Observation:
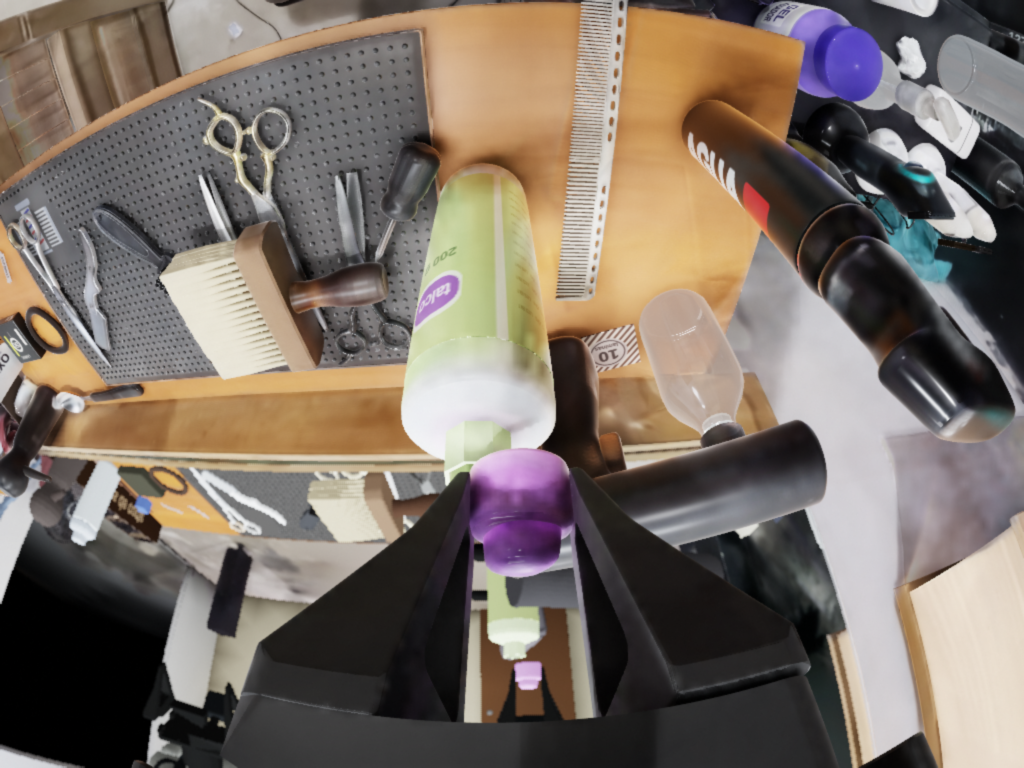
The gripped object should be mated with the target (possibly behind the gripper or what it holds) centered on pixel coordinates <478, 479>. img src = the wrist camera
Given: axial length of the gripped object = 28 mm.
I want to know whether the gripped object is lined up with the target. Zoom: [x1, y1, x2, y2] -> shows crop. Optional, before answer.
[420, 330, 680, 590]
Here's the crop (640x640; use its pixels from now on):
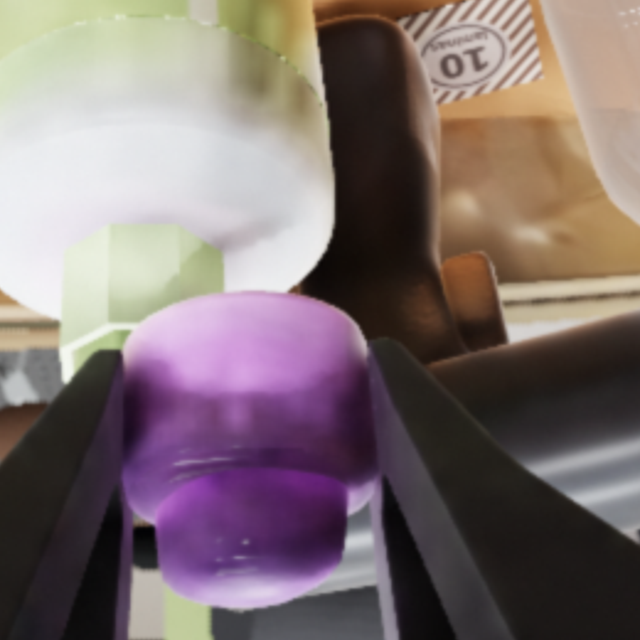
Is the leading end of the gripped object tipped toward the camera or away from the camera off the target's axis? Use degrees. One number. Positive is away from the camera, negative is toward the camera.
-1
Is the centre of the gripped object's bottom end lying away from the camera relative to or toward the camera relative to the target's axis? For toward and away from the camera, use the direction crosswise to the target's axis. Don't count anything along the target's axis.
toward
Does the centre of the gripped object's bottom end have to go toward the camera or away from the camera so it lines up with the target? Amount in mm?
14.5 mm away
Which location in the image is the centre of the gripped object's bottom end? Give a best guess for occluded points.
[243, 351]
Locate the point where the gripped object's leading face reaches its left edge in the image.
[120, 353]
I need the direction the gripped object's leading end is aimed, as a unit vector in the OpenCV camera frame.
[-0.04, -0.76, 0.65]
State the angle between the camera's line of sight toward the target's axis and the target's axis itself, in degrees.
61
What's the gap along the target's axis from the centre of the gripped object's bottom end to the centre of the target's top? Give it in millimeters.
6.4 mm
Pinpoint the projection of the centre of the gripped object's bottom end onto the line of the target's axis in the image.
[143, 412]
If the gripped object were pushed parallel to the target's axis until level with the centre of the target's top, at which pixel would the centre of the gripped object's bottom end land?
[240, 303]
